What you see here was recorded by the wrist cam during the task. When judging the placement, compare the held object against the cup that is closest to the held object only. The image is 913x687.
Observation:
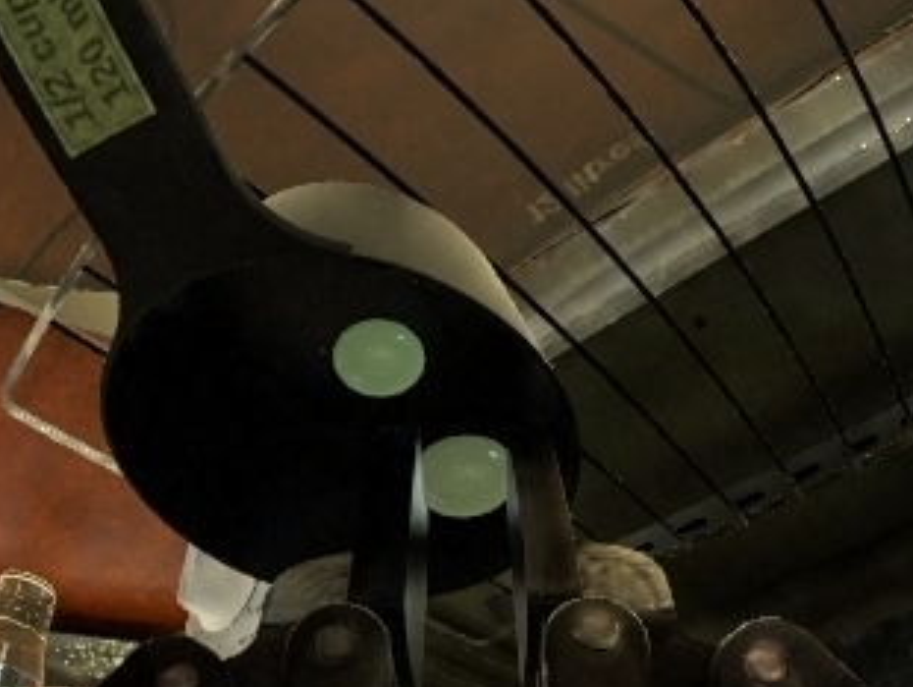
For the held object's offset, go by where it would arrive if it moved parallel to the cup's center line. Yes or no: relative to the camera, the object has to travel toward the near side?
No
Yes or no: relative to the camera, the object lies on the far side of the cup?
No
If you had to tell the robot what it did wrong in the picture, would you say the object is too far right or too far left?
I'd say it's too far right.
